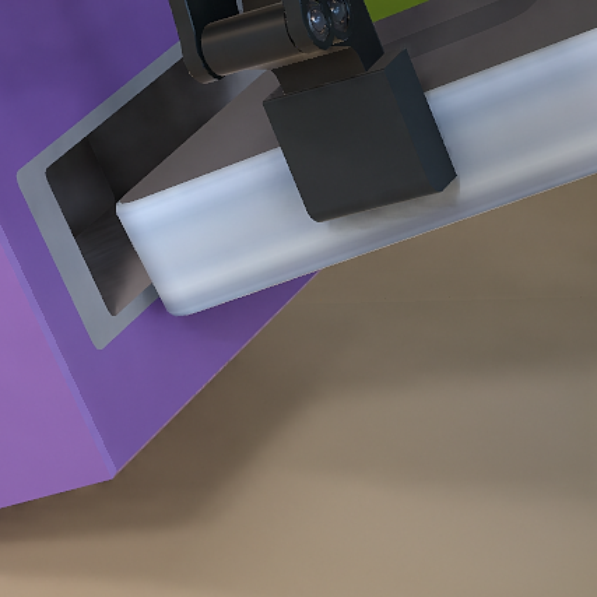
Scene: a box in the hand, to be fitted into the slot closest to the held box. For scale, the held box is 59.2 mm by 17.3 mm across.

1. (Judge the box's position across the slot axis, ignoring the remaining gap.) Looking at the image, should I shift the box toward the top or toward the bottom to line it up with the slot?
Shift it toward the top of the image.
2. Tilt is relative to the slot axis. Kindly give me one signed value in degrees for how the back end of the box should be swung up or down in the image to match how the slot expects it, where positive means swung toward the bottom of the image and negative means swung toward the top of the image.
+3°
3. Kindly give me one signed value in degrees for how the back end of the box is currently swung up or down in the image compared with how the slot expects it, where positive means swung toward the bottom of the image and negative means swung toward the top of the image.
-3°
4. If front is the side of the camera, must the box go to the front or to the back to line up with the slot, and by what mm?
To the front, 5.3 mm.
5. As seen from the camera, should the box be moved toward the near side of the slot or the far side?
near
